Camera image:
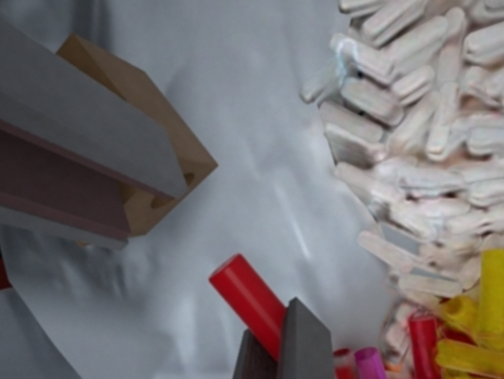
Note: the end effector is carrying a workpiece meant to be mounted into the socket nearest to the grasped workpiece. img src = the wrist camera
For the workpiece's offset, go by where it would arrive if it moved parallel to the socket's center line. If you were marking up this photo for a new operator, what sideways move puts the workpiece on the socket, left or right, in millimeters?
Right, 2.5 mm
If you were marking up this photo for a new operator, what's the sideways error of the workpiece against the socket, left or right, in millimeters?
Left, 2.5 mm
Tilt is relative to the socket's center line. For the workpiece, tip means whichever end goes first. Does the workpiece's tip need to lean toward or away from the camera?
It needs to lean away from the camera.
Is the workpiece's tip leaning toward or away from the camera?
It's leaning toward the camera.
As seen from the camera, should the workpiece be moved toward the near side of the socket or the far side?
far
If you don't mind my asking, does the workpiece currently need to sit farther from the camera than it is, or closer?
farther
